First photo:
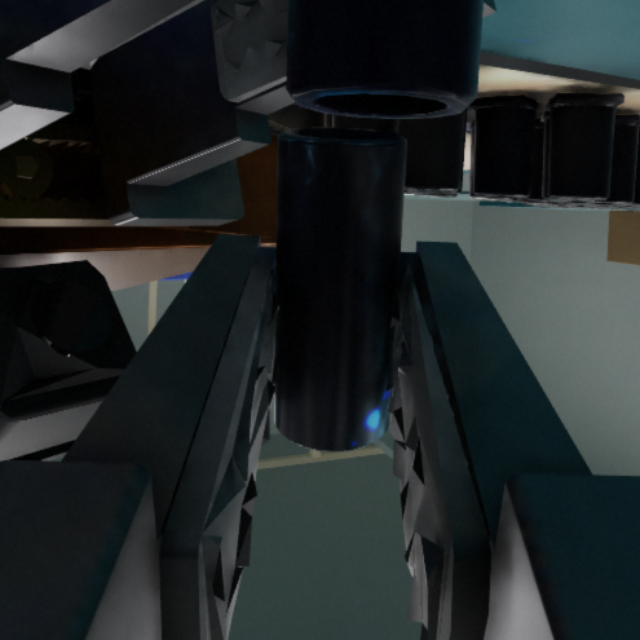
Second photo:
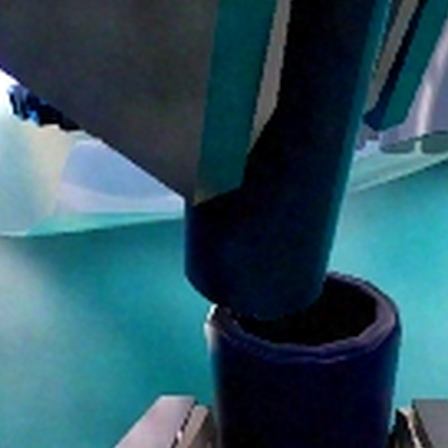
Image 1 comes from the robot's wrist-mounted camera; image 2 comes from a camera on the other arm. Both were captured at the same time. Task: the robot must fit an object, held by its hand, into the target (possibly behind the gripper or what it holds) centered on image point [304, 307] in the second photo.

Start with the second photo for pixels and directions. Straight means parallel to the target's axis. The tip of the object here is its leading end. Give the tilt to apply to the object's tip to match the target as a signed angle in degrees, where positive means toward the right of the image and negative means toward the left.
+10°
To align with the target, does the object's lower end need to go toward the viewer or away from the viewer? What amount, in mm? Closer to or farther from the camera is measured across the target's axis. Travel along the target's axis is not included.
0.9 mm away
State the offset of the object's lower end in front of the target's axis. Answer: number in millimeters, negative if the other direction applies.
0.9
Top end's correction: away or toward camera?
away
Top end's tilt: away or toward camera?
toward
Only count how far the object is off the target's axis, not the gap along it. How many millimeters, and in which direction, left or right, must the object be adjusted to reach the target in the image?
4.7 mm, right
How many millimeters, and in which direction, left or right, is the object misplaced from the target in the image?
4.7 mm, left
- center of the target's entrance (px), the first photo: [380, 106]
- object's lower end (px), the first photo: [343, 133]
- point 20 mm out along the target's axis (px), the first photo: [371, 301]
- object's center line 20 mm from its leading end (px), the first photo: [335, 325]
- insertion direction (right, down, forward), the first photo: [0.05, -1.00, -0.02]
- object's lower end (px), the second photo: [253, 278]
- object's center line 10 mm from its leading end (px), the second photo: [268, 157]
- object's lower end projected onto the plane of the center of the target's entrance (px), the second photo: [255, 313]
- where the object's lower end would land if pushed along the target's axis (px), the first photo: [344, 99]
